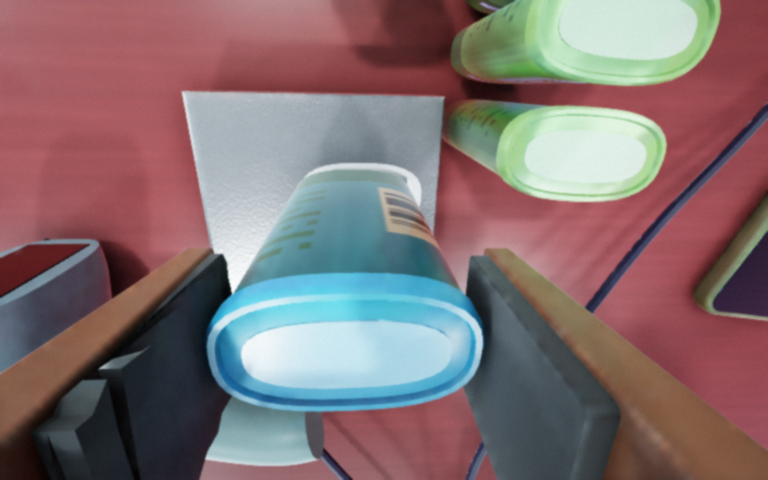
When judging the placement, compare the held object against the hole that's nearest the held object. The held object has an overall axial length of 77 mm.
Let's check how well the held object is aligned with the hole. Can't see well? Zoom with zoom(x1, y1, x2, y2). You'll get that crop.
zoom(160, 110, 460, 410)
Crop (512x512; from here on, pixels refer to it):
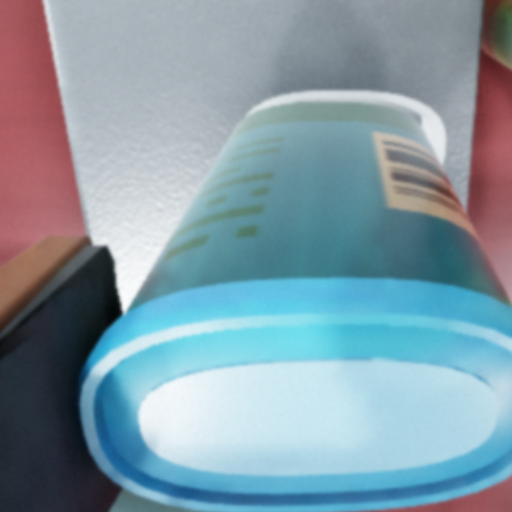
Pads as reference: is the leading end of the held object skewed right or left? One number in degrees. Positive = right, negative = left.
-1
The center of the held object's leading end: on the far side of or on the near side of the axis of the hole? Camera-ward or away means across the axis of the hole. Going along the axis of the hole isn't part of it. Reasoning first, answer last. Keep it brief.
Leading end at (330, 154), hole at (343, 147)
Gap along the axis ≈ 16.7 mm
Pushed straight in, it lands at (331, 132)
Its miss has a component of 15.1 px to the near side
Scale that way ≈ 4.32 px/mm
Offset = 15.1 / 4.32 = 3.5 mm
=> Near side
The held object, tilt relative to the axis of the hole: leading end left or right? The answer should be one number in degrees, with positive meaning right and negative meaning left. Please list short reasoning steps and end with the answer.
Leading end at (330, 154)
50 mm back along its center line: (326, 271)
If it were straight, that would be at (324, 273)
The difference has a component of 1.9 px right
At about 8.07 px/mm, that's 1.9 / 8.07 = 0.2 mm
Its rear end leans asin(0.2 / 50) = 0° that way
=> 0
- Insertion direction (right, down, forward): [-0.06, -0.40, 0.92]
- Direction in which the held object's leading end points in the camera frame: [-0.07, -0.39, 0.92]
